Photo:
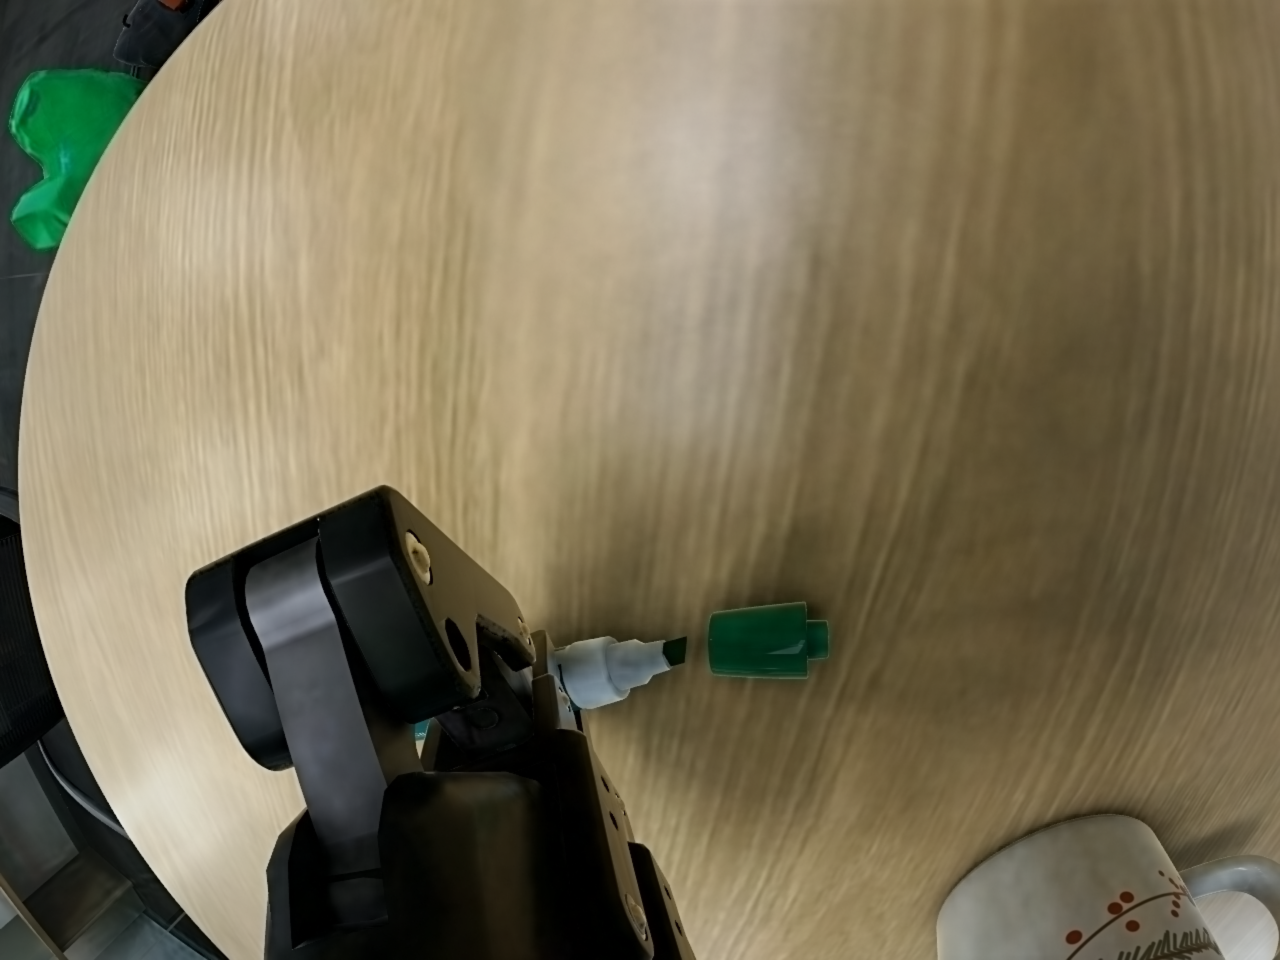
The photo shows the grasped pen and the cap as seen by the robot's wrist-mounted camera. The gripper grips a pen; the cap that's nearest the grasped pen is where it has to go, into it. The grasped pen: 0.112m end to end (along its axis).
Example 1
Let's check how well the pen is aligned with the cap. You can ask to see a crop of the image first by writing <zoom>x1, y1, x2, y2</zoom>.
<zoom>530, 550, 740, 760</zoom>
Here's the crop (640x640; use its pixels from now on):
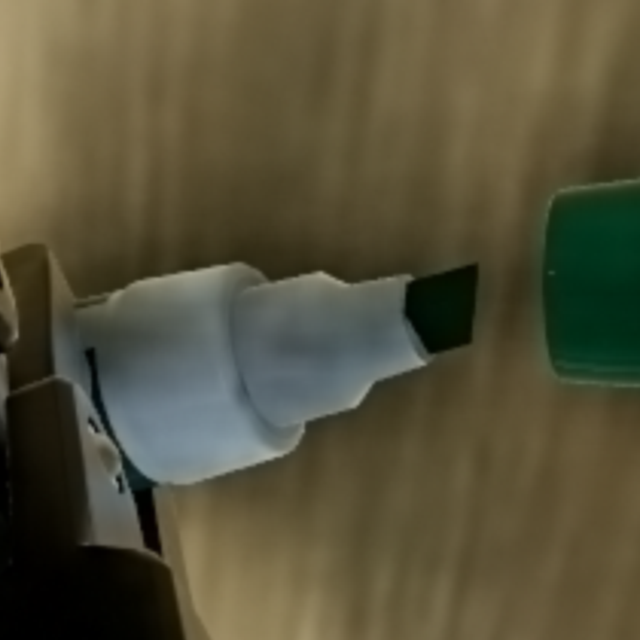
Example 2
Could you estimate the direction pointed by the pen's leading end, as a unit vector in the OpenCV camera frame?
[0.91, -0.32, -0.27]
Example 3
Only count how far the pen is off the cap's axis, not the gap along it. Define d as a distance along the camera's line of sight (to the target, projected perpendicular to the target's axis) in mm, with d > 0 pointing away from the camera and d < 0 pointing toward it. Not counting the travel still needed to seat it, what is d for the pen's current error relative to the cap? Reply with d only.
-8.6
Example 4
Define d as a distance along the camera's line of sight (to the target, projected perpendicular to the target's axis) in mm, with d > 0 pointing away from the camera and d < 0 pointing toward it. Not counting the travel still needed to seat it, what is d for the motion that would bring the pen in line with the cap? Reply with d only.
8.6
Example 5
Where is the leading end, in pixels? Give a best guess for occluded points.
(484, 290)
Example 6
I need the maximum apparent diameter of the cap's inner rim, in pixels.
166 px
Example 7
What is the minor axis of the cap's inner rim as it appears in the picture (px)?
26 px
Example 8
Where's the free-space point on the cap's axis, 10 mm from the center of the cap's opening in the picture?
(436, 287)
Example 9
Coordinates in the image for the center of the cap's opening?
(557, 285)
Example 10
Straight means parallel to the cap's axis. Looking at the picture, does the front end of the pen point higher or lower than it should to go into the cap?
higher
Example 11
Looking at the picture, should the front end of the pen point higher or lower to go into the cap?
lower
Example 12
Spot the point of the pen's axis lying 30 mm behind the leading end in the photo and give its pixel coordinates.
(142, 377)
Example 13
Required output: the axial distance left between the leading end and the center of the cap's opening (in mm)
4.3 mm
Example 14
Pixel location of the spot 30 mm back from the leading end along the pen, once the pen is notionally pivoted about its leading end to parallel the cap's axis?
(119, 291)
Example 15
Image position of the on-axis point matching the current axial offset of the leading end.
(504, 286)
